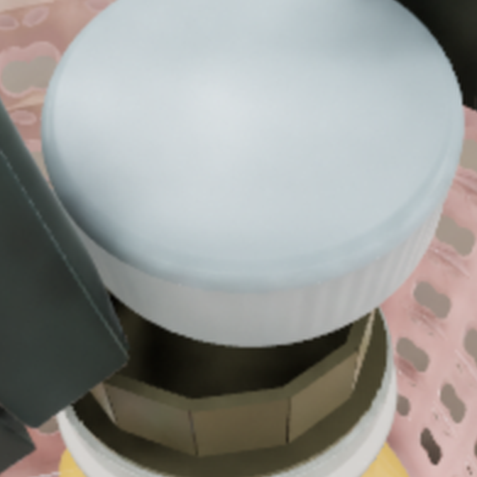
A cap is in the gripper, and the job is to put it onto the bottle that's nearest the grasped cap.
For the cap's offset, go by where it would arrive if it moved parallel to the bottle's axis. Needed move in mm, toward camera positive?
7 mm
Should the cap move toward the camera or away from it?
toward
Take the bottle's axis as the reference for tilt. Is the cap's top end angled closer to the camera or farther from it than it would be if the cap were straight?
It's angled closer to the camera.
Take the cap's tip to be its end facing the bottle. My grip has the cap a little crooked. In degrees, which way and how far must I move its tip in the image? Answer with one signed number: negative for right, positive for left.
2°
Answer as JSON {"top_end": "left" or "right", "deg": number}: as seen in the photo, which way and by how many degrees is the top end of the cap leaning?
{"top_end": "left", "deg": 2}
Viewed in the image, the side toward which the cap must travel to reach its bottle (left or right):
Left
